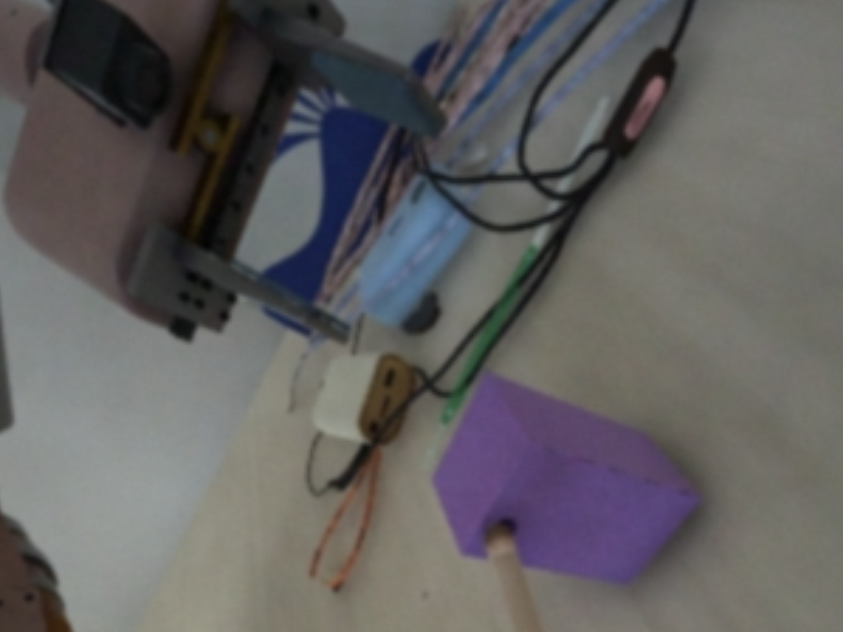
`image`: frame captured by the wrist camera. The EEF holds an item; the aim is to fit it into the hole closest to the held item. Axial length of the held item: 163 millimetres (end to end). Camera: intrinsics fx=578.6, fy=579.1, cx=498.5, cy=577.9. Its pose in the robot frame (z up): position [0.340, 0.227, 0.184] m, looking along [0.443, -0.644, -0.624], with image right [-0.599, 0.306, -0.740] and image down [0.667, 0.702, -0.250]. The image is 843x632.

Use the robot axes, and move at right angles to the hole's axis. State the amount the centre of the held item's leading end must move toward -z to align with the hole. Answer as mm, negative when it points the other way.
4.6
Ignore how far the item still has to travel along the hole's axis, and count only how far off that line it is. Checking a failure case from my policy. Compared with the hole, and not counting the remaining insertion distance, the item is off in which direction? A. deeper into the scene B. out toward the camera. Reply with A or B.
B
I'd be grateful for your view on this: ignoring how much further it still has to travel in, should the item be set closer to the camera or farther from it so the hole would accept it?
farther
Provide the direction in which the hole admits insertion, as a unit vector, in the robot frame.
[0.00, -1.00, 0.00]
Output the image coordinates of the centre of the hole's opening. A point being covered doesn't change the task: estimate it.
[502, 531]
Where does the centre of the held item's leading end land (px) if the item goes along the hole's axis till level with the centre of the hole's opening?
[492, 526]
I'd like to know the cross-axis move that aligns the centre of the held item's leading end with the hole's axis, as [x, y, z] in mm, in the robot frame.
[0.4, 0.0, -4.6]
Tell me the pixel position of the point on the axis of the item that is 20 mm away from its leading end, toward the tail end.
[511, 578]
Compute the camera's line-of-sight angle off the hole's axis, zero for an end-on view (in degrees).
46
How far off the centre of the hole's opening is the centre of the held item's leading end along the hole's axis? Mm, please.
1.0 mm
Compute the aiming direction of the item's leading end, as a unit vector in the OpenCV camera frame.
[-0.26, -0.81, 0.53]
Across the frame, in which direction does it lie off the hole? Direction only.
left
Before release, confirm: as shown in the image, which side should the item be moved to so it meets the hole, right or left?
Right
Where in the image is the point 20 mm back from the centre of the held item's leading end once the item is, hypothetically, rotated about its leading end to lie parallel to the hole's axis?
[514, 571]
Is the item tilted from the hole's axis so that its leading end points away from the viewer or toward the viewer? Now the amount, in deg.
8° toward
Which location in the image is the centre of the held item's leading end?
[493, 528]
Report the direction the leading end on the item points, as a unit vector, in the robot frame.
[-0.15, -0.99, 0.07]
